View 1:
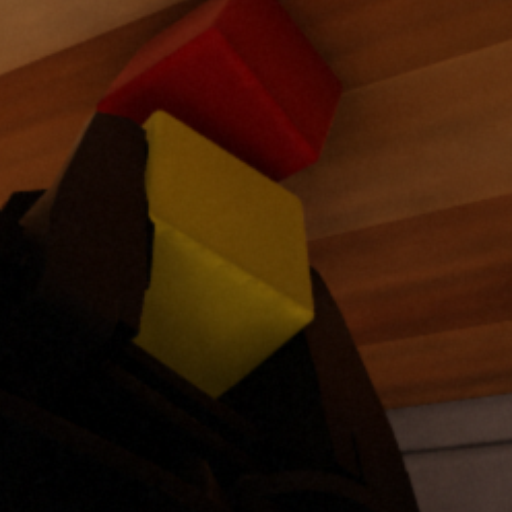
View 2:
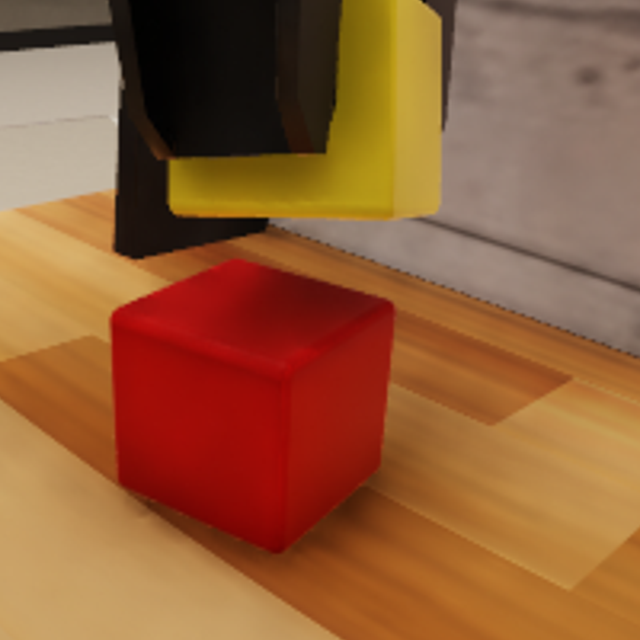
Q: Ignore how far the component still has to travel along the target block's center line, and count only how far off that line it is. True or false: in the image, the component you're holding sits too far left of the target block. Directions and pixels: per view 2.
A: False

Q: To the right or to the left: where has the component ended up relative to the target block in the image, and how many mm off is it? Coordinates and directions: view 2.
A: To the right, 7 mm

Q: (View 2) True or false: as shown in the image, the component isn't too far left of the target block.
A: True

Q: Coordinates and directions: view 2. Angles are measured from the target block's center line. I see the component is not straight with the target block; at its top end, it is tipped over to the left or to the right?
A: It is tipped to the left.

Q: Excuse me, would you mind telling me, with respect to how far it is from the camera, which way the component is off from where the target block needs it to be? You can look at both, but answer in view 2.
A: Too far from the camera

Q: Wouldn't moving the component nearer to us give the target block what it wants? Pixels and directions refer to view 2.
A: Yes

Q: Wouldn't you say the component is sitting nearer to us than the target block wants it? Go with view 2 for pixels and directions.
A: No

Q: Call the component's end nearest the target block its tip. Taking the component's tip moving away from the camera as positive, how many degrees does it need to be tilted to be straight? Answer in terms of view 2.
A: 15°

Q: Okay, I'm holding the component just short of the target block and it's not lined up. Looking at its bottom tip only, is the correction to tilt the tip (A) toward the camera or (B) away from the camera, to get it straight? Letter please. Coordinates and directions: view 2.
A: B
